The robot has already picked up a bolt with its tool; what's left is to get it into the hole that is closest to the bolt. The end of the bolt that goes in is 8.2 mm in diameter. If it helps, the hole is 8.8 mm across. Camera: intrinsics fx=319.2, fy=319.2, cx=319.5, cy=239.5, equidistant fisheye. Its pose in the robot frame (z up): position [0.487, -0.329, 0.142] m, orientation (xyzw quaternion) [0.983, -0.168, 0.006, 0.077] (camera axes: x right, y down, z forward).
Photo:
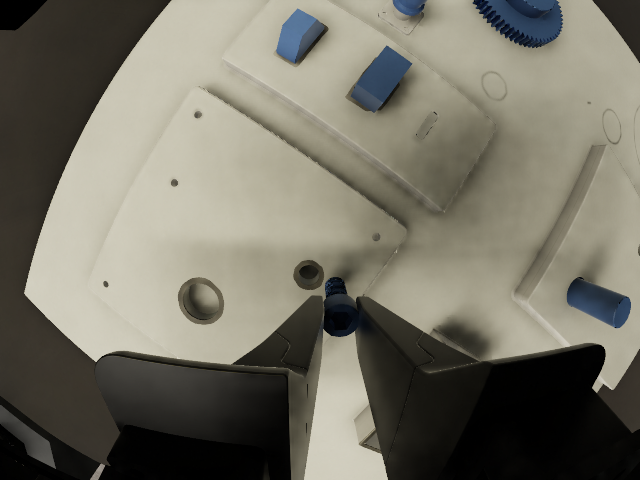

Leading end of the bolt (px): (334, 285)
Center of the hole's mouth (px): (308, 275)
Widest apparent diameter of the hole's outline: 21 px
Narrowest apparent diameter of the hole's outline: 20 px
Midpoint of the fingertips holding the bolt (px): (334, 310)
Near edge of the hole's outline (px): (307, 265)
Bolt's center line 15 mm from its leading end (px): (337, 302)
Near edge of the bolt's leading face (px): (333, 276)
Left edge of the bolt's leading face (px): (324, 286)
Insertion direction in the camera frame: [-0.04, -0.15, 0.99]
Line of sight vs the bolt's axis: 25°
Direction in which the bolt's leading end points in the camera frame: [-0.03, -0.28, 0.96]
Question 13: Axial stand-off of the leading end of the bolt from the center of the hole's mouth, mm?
Can't tell exactly from nearly end-on: roughly 0 to 7 mm. A look from the side would help.
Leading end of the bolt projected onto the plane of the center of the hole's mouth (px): (334, 282)
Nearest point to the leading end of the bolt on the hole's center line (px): (308, 277)
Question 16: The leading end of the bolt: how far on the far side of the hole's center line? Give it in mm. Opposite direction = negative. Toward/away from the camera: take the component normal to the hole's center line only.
+4.9
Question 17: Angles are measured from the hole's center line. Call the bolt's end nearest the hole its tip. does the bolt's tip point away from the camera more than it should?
no
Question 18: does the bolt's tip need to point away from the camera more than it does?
yes
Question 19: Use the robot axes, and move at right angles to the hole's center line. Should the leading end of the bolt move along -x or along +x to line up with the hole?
-x
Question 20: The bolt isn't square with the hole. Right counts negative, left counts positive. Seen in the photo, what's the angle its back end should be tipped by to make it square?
-2°
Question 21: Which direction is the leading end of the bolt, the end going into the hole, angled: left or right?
right
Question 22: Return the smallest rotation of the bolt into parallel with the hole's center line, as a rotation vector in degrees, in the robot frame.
[-7, 3, 0]
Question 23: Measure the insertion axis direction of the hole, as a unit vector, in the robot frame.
[0.00, 0.00, -1.00]
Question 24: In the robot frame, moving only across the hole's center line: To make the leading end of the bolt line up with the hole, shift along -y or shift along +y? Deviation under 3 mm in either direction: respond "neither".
+y
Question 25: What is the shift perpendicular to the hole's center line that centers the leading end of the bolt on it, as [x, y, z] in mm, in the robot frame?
[-8.8, 6.6, 0.0]
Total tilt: 8°
